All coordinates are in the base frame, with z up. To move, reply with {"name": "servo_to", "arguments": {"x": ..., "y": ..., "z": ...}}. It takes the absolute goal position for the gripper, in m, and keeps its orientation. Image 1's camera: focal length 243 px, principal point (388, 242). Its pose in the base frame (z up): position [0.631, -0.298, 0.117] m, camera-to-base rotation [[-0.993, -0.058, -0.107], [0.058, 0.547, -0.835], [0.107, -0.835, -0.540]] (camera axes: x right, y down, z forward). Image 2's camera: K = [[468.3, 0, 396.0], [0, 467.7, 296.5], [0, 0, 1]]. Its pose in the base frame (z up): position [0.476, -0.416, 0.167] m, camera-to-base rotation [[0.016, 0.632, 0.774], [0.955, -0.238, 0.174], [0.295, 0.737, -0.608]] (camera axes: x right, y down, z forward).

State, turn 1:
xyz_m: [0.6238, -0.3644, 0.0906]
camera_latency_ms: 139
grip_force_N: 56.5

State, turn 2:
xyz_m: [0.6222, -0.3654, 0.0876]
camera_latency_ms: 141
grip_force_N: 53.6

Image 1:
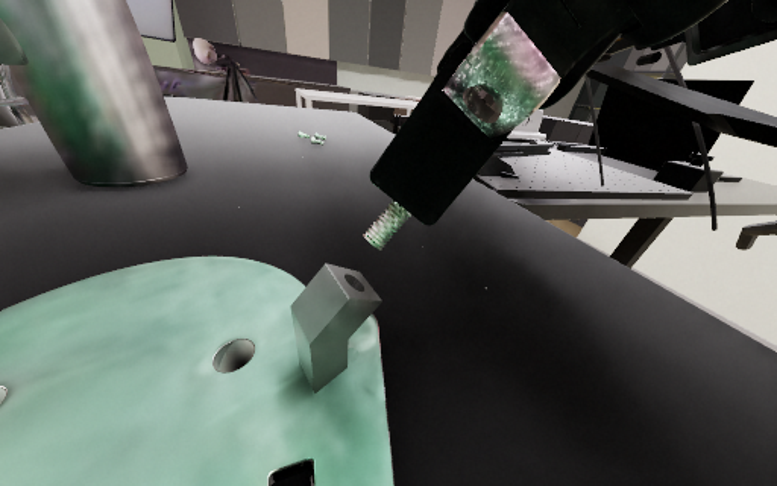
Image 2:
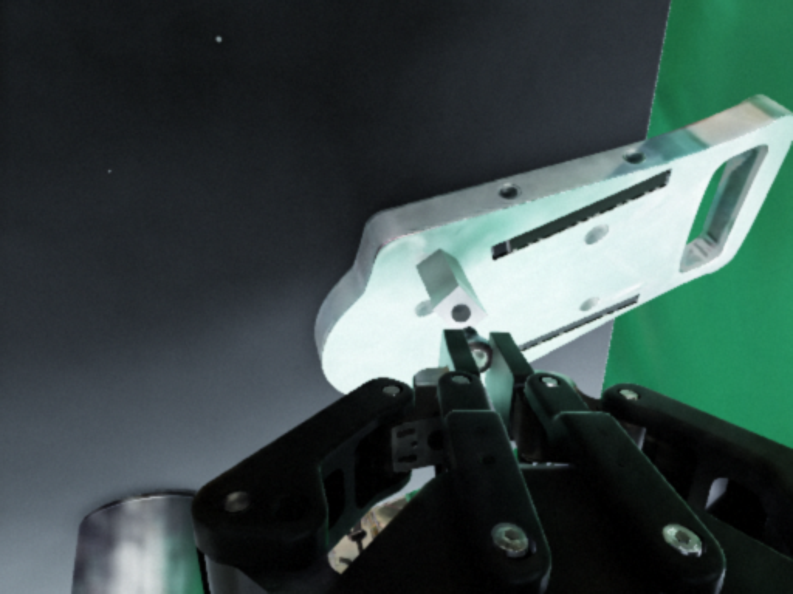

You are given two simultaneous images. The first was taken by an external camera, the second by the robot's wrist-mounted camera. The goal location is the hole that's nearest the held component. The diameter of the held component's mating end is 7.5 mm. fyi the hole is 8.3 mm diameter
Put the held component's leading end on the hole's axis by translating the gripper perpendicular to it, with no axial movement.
{"name": "servo_to", "arguments": {"x": 0.6185, "y": -0.3659, "z": 0.0847}}

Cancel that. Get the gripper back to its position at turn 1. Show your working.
Now at [0.6222, -0.3654, 0.0876]
Move by [0.0016, 0.0010, 0.0030]
x: 0.6222 + 0.0016 = 0.6238
y: -0.3654 + 0.0010 = -0.3644
z: 0.0876 + 0.0030 = 0.0906
Answer: {"name": "servo_to", "arguments": {"x": 0.6238, "y": -0.3644, "z": 0.0906}}

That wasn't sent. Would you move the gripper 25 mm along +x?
{"name": "servo_to", "arguments": {"x": 0.6472, "y": -0.3654, "z": 0.0876}}
